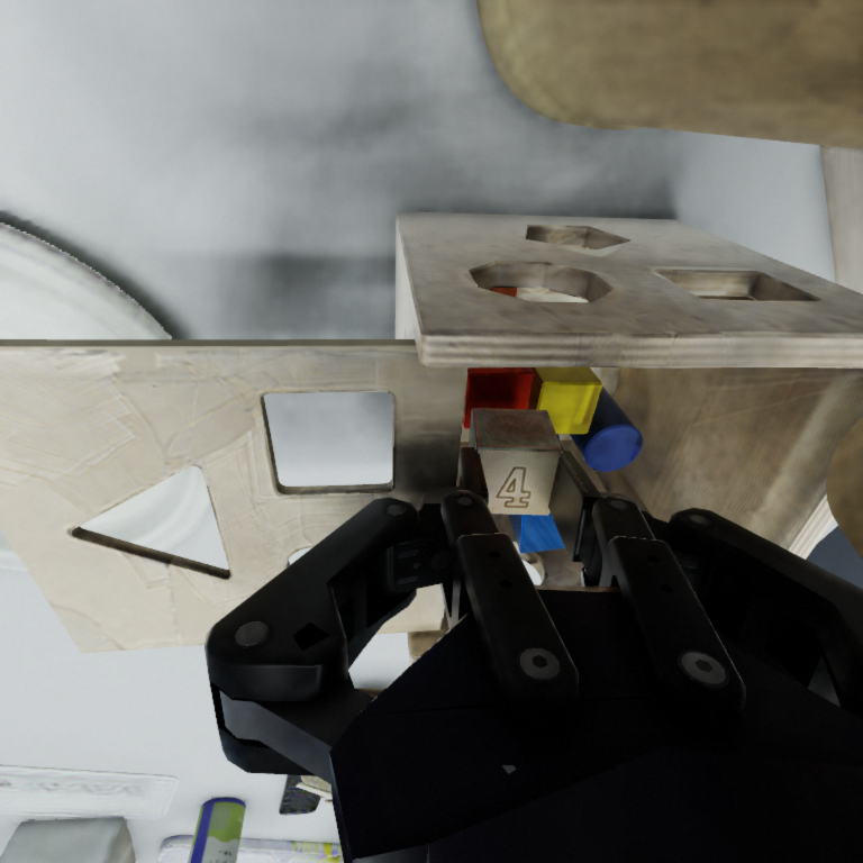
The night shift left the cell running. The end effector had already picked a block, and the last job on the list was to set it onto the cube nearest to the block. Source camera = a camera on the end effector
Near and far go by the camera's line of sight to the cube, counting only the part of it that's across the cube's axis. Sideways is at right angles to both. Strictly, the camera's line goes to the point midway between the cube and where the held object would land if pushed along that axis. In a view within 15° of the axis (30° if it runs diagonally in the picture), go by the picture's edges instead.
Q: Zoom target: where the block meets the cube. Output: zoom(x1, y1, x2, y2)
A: zoom(400, 340, 580, 520)
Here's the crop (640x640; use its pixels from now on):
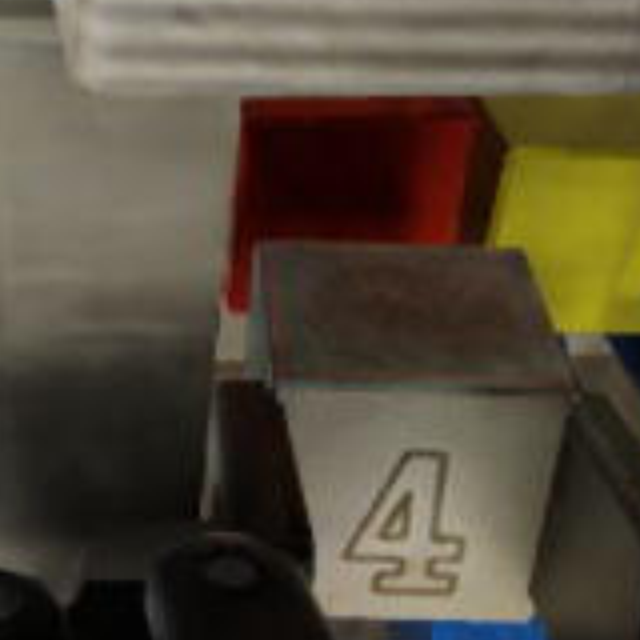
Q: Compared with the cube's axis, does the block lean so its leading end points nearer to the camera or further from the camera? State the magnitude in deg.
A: further, 5°
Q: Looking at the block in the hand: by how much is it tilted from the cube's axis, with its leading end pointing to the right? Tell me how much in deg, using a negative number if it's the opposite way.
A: 5
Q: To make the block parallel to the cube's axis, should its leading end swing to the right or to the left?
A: left
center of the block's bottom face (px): (375, 353)
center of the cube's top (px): (349, 219)
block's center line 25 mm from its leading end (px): (405, 492)
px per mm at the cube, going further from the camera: 6.6
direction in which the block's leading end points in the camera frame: [0.01, -0.54, 0.84]
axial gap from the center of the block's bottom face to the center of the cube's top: 27 mm
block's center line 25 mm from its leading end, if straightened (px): (432, 499)
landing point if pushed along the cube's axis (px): (326, 229)
